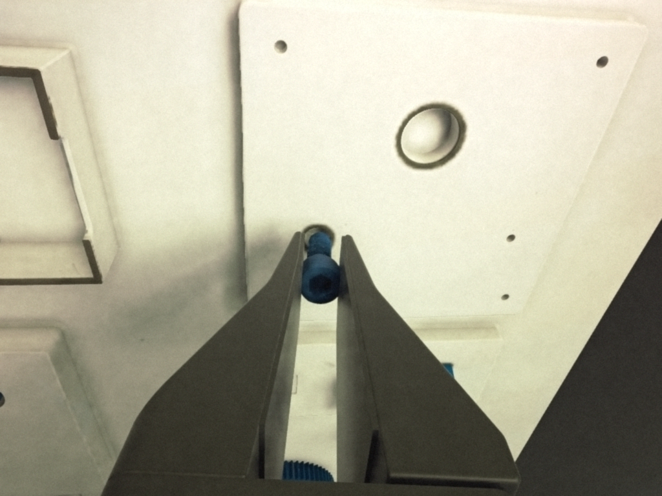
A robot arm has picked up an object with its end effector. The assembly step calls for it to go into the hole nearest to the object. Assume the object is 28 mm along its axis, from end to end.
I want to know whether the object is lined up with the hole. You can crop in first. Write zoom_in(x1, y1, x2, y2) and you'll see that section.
zoom_in(270, 220, 390, 340)
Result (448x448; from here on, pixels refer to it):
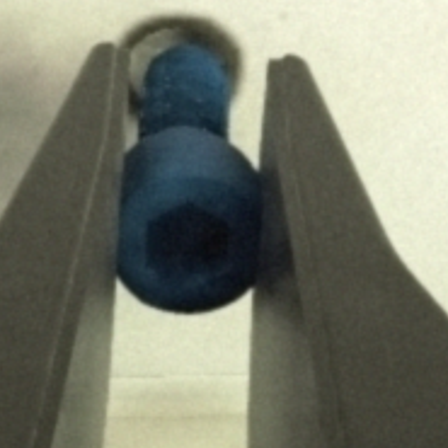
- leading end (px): [186, 84]
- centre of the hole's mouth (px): [176, 71]
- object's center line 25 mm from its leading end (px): [187, 229]
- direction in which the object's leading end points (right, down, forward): [-0.02, -0.46, 0.89]
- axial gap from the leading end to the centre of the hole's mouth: 2 mm
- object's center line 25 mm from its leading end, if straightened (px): [215, 273]
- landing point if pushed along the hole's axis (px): [184, 74]
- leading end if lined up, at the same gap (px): [178, 82]

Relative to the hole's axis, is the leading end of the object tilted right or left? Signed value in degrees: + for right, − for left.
4

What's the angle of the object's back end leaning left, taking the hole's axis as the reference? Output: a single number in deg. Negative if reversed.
4

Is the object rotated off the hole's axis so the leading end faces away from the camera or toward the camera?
away

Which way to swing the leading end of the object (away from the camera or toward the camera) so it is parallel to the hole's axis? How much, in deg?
toward, 11°
